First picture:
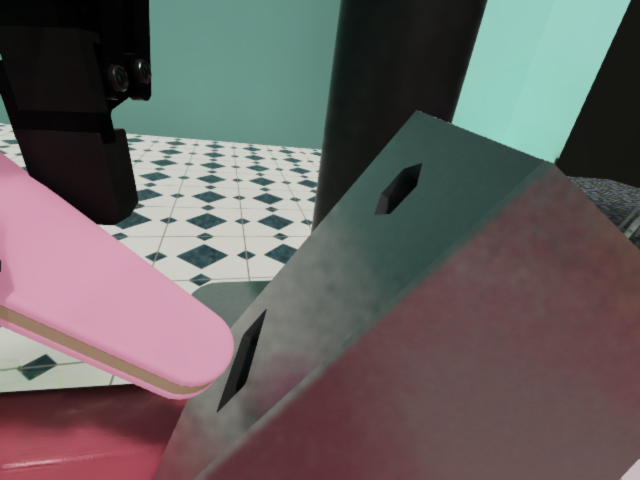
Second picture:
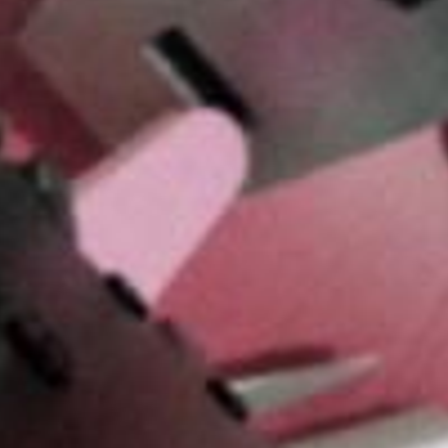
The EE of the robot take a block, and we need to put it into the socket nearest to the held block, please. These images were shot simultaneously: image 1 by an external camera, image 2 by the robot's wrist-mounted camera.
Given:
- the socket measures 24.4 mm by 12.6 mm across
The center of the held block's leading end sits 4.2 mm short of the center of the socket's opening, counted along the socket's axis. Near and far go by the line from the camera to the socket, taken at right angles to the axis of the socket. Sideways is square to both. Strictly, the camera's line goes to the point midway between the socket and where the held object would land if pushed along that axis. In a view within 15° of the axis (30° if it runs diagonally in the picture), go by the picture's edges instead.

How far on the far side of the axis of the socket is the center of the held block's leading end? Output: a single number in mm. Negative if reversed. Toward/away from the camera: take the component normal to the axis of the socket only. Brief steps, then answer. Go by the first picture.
The first picture: leading end at [222, 371], socket at [244, 355]
The second picture: leading end at [223, 130], socket at [200, 85]
Let g be the gap along the axis, d the offset away from the first picture's camera, and s the offset downward in the first picture
s ≈ 5.2 mm
In the first picture it looks 2.4 mm out along the axis: 0.97 g + 0.24 d - 0.01 s = 2.4
In the second picture it looks 8.3 mm across the axis (right is positive): -0.82 d + 0.58 s = 8.3
Solving: g = 4.1 mm, d = -6.4 mm
So: -6.4
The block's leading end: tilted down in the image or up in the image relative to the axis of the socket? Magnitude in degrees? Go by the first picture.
Down, 3°
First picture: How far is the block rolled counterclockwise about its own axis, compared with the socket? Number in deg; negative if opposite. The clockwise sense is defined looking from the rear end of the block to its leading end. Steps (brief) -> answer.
Across its leading end, its midline runs from [211, 391] to [231, 353]
Matched to the socket, that would run from [213, 389] to [229, 355]
So it's rolled about 9° clockwise
So: -9
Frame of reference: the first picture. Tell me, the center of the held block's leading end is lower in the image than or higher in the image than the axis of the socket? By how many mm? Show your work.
Leading end at [222, 371], socket at [244, 355]
Gap along the axis ≈ 4.2 mm
Pushed straight in, it lands at [238, 380]
Its miss has a component of 24.6 px down in the image
Scale that way ≈ 4.77 px/mm
Offset = 24.6 / 4.77 = 5.2 mm
So: Lower, 5.2 mm
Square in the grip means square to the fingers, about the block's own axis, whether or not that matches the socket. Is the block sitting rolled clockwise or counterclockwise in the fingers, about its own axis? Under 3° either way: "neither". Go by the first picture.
Clockwise
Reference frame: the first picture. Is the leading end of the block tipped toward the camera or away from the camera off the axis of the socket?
Toward
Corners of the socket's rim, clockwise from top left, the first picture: [267, 307], [245, 383], [215, 414], [243, 334]
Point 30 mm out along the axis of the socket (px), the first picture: [128, 291]
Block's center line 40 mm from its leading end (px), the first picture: [48, 265]
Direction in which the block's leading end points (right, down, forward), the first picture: [0.79, 0.59, 0.17]
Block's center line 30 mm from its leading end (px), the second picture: [119, 231]
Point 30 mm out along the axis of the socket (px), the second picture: [106, 192]
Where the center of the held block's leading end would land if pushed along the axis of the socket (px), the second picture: [234, 116]
